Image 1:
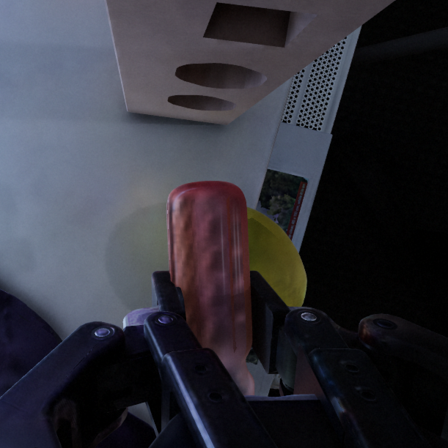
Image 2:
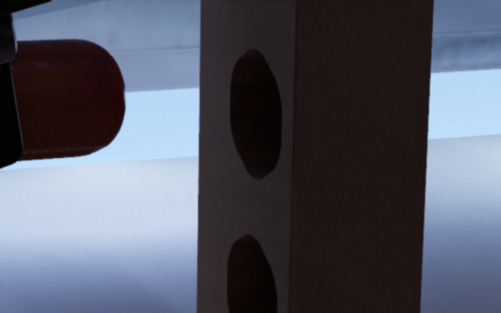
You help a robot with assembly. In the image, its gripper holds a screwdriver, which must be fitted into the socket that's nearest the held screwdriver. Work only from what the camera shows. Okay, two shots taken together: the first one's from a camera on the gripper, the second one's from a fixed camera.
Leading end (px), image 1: [204, 181]
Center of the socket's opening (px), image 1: [219, 77]
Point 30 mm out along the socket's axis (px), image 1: [207, 157]
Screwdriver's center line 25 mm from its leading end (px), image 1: [207, 249]
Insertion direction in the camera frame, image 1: [0.14, -0.99, -0.09]
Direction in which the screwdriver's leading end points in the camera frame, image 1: [-0.05, -1.00, -0.01]
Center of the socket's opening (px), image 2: [255, 114]
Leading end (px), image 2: [110, 96]
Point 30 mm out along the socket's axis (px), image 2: [146, 123]
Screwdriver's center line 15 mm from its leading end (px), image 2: [58, 99]
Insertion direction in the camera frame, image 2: [0.92, -0.09, 0.39]
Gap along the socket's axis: 39.3 mm
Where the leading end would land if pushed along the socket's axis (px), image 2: [254, 85]
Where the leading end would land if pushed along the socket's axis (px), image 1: [221, 71]
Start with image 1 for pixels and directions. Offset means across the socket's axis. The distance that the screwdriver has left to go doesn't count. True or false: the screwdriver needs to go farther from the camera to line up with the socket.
True
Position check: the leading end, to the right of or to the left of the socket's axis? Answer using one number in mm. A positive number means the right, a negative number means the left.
0.3
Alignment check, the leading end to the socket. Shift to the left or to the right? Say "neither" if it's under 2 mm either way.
neither
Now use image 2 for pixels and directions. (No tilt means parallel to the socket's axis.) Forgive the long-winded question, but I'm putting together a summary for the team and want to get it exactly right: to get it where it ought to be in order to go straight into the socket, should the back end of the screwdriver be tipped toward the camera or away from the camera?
Away
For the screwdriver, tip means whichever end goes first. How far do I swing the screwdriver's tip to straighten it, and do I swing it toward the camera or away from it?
12°, toward the camera
